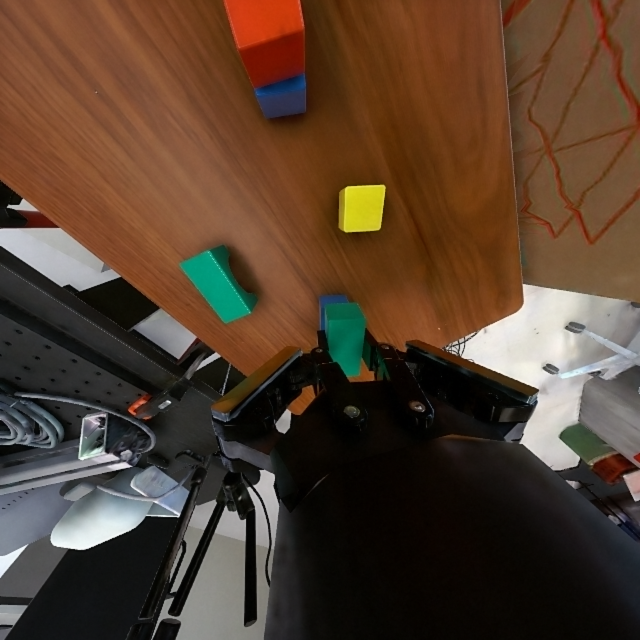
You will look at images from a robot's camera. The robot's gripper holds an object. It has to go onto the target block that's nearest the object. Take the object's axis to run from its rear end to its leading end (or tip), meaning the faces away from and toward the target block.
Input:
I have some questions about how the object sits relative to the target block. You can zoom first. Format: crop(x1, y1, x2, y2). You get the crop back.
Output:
crop(280, 260, 400, 380)
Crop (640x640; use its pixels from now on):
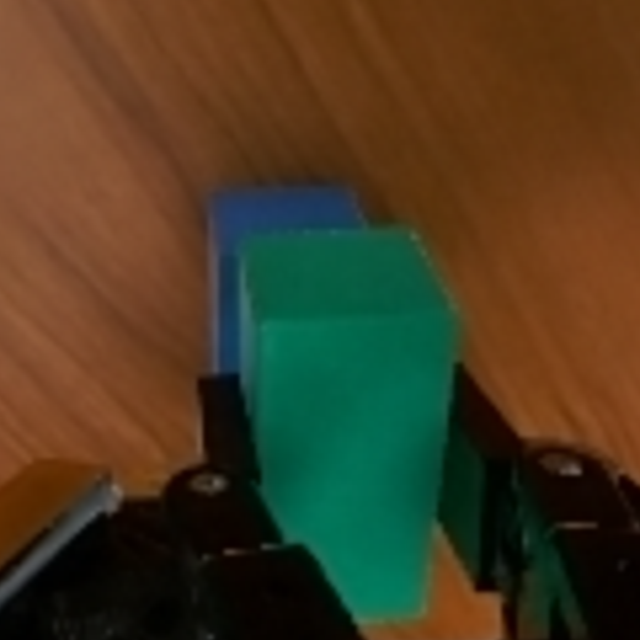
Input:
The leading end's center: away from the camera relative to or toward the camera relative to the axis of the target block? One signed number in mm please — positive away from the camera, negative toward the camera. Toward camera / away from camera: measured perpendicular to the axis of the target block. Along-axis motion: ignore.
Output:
-8
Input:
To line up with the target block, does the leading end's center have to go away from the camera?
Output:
Yes
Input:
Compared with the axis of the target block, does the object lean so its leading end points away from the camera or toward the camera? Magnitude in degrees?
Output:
Toward, 1°
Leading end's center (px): (319, 380)
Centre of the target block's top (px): (295, 392)
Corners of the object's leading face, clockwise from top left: (237, 231), (414, 223), (388, 505), (239, 513)
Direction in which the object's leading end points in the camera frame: [-0.05, -0.51, 0.86]
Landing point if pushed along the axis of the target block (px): (311, 351)
